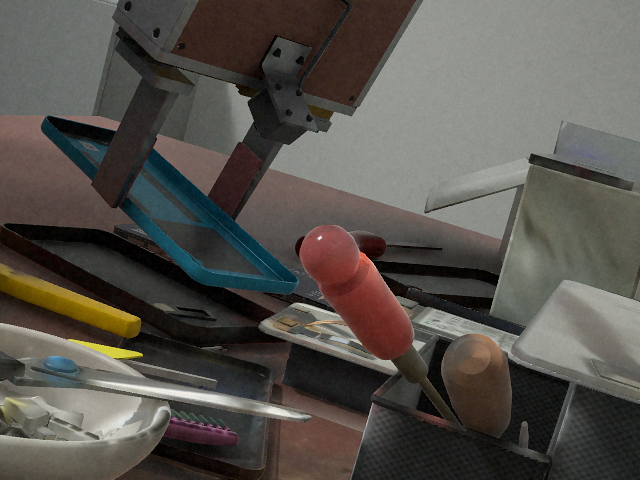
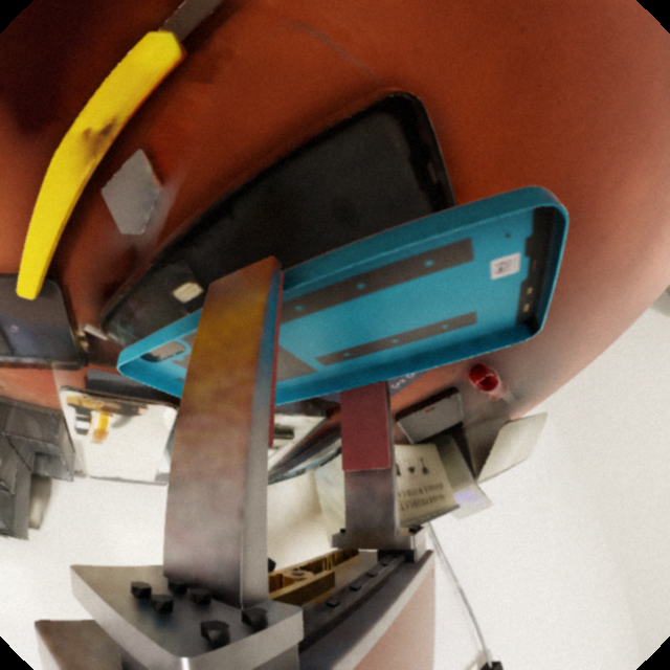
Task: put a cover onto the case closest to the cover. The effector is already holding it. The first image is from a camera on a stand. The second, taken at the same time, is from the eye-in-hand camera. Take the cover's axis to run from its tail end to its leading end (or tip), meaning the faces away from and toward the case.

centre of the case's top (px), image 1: (143, 272)
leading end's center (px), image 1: (162, 209)
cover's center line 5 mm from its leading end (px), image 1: (166, 201)
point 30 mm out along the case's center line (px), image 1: (156, 219)
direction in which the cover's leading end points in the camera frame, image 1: [-0.47, 0.84, 0.27]
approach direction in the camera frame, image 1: [-0.26, 0.95, 0.16]
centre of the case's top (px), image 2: (274, 274)
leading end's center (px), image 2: (320, 335)
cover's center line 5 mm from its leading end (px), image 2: (321, 347)
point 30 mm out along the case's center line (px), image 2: (285, 326)
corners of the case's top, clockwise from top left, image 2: (89, 329), (415, 78), (467, 237), (208, 390)
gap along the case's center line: 33.8 mm
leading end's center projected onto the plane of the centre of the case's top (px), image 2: (302, 277)
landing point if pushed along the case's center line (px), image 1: (147, 268)

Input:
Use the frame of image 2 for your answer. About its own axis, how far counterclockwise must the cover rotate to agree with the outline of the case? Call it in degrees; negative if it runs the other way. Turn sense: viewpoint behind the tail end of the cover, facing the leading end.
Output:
+1

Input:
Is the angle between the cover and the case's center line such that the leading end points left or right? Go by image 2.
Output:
right

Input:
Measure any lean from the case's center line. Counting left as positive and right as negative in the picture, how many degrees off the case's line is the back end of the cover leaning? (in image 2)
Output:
12°

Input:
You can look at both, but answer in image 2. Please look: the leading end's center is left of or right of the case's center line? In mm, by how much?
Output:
right, 11.3 mm

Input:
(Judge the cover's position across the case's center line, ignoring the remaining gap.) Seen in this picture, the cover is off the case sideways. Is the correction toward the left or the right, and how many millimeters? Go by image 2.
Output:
Toward the left, 11.3 mm

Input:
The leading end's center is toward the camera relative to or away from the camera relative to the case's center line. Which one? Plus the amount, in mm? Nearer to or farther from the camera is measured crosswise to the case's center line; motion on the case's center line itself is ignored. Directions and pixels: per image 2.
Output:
away, 5.8 mm

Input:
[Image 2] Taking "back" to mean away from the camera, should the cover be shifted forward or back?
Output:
forward

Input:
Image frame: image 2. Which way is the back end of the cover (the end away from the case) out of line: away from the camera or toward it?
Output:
Away from the camera

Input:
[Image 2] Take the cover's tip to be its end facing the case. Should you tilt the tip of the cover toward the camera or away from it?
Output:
away

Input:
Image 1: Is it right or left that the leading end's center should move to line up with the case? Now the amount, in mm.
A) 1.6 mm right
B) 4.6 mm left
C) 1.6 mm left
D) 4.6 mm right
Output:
C
